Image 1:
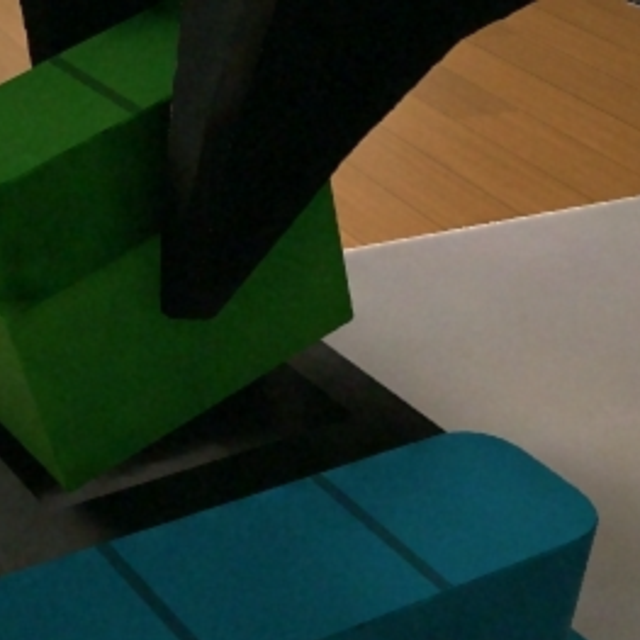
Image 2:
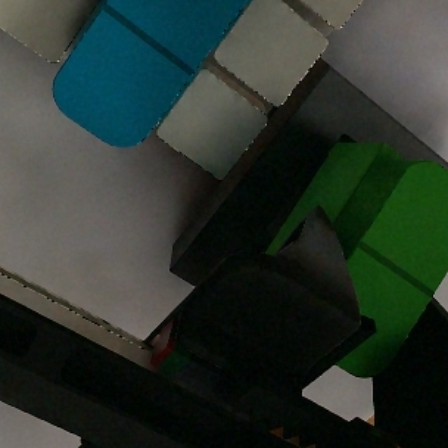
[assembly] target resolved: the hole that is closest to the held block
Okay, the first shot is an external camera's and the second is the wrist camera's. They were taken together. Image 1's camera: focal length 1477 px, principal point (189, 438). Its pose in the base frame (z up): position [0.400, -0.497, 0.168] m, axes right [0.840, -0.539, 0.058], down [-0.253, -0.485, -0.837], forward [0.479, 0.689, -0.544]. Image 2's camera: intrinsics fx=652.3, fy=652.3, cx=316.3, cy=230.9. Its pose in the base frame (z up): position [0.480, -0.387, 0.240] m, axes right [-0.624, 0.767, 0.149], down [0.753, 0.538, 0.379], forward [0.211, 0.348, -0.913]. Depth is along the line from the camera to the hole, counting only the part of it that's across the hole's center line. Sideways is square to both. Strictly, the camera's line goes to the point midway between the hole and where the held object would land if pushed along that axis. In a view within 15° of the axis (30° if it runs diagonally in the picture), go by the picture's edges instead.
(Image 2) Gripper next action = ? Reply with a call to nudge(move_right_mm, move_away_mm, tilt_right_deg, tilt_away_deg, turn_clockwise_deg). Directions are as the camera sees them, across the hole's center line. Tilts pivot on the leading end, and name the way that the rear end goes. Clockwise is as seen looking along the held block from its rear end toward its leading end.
nudge(1.2, 2.1, -16, 9, 1)

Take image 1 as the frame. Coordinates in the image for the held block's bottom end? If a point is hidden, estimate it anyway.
(173, 366)

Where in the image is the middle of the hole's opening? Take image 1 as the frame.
(162, 417)

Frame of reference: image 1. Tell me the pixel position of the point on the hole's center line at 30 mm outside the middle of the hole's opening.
(171, 272)

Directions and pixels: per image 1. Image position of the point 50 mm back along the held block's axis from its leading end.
(105, 128)

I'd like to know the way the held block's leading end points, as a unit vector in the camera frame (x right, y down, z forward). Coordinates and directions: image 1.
[0.21, 0.72, 0.66]

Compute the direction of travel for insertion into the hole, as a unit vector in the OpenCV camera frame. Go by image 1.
[-0.06, 0.84, 0.54]

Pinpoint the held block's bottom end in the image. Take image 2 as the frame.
(321, 239)

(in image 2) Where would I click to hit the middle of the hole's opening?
(321, 229)

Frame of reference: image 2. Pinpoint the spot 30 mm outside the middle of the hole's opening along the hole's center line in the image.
(336, 264)

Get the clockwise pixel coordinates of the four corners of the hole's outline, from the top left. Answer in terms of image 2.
(343, 132), (412, 186), (301, 316), (231, 272)

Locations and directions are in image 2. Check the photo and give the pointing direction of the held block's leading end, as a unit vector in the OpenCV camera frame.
[-0.34, -0.13, 0.93]

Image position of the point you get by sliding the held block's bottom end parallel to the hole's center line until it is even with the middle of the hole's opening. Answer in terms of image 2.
(316, 225)

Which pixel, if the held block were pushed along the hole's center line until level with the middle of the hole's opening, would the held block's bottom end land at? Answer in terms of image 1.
(169, 423)

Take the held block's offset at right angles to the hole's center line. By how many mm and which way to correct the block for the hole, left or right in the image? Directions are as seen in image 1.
1.4 mm left

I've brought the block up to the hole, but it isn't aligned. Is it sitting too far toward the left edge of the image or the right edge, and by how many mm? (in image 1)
The right edge, 1.4 mm

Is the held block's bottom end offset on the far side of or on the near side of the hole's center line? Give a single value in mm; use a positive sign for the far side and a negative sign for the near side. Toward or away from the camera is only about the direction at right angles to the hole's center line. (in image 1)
-2.0
